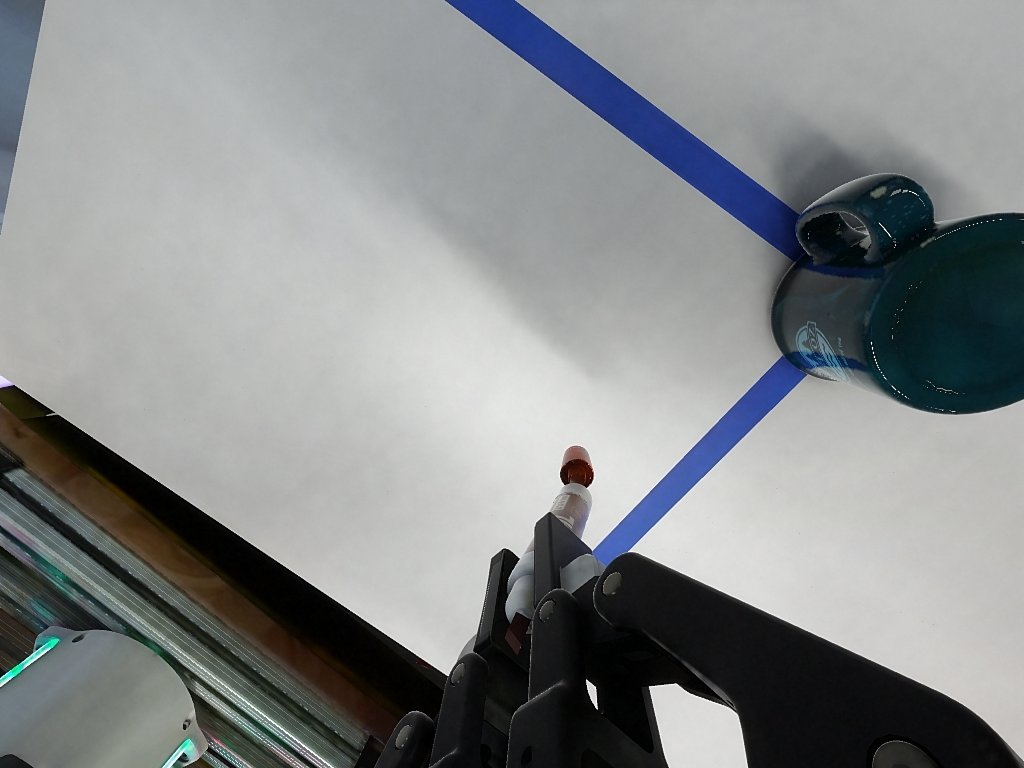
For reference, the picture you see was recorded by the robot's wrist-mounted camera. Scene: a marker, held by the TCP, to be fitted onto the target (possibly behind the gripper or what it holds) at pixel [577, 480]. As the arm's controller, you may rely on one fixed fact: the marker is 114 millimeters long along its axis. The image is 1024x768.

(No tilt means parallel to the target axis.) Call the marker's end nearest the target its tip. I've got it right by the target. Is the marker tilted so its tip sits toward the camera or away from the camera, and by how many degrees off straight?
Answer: Tip away from the camera, 14°
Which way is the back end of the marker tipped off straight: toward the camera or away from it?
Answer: The back end is tipped toward the camera.
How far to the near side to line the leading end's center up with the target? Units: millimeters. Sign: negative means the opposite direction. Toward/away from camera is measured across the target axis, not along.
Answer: 8
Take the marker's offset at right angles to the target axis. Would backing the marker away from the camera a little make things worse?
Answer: Yes
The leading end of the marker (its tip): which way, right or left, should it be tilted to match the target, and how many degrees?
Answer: Left, 8°
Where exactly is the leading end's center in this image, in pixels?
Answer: (575, 499)
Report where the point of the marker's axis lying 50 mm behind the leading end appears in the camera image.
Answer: (558, 538)
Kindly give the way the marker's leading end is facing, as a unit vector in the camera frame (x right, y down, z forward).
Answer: [0.29, -0.03, 0.96]
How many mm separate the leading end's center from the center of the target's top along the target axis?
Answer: 5 mm
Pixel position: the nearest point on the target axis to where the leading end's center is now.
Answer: (577, 485)
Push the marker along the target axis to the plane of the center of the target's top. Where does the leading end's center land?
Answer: (575, 494)
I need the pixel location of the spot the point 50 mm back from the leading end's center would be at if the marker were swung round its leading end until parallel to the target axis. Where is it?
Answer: (575, 567)
